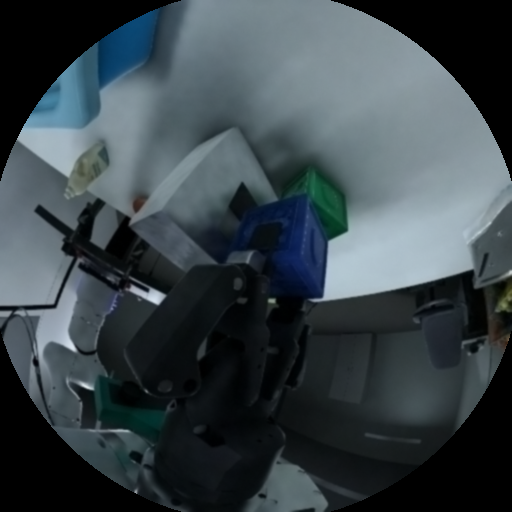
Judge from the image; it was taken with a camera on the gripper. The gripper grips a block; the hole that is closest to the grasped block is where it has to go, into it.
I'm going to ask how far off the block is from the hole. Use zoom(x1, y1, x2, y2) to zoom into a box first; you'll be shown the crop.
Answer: zoom(100, 130, 380, 410)
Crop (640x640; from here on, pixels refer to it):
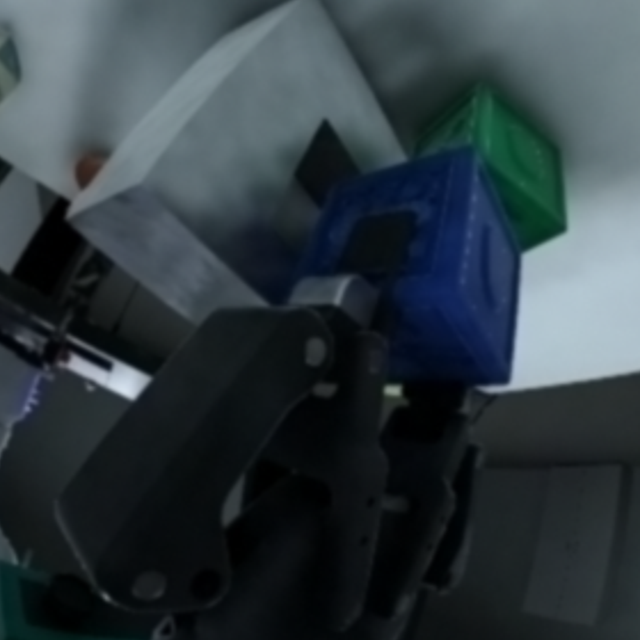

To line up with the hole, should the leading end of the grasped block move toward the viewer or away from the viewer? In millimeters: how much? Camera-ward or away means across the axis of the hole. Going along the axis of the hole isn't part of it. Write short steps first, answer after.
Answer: Leading end at [351, 287], hole at [338, 215]
Gap along the axis ≈ 7.0 mm
Pushed straight in, it lands at [335, 288]
Its miss has a component of 9.9 px toward the viewer
Scale that way ≈ 1.5 px/mm
Offset = 9.9 / 1.5 = 6.6 mm
Answer: away, 6.6 mm

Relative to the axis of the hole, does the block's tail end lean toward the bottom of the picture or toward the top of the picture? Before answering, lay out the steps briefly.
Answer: Leading end at [351, 287]
50 mm back along its center line: [487, 272]
If it were straight, that would be at [491, 282]
The difference has a component of 11.4 px toward the top of the picture
At about 3.32 px/mm, that's 11.4 / 3.32 = 3.4 mm
Its tail end leans asin(3.4 / 50) = 4° that way, so its leading end points toward the bottom of the picture
Answer: up

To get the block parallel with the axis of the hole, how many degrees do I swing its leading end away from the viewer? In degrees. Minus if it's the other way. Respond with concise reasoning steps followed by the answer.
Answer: If it were straight, the block would be seen about 58° from end-on
It's seen about 54° from end-on
Its tail end leans 58 - 54 = 4° toward the viewer, so its leading end points away from the viewer
Answer: -4

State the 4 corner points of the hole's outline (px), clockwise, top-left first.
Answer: [325, 115], [384, 211], [352, 315], [268, 222]

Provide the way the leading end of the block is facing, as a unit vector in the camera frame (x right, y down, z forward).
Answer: [-0.81, 0.09, 0.58]

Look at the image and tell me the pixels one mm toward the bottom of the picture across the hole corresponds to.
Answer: 2.6

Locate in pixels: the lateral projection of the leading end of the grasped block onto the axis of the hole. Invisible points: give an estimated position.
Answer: [354, 213]
